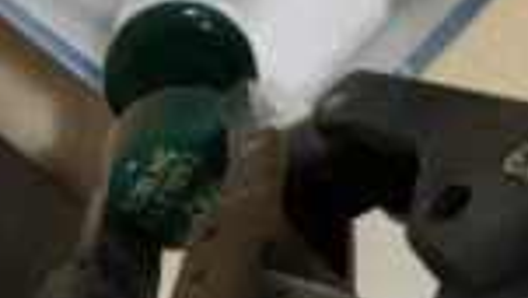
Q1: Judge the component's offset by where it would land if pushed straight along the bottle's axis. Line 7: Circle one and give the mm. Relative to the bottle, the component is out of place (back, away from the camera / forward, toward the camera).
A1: Back, away from the camera, 2 mm
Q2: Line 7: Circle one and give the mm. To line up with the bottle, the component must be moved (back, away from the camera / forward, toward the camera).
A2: Forward, toward the camera, 2 mm
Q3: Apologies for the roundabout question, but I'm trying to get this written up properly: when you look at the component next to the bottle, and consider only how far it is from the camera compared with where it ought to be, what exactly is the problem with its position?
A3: It's too far from the camera
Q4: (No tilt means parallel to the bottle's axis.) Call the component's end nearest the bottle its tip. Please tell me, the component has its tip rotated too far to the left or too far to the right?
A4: Too far to the left.
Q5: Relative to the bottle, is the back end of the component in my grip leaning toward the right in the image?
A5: Yes
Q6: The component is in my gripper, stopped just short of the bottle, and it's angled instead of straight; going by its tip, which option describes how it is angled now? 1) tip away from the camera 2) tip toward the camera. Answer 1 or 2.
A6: 2
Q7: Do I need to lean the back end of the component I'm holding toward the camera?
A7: Yes.
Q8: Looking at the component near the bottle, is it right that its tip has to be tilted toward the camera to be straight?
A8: No
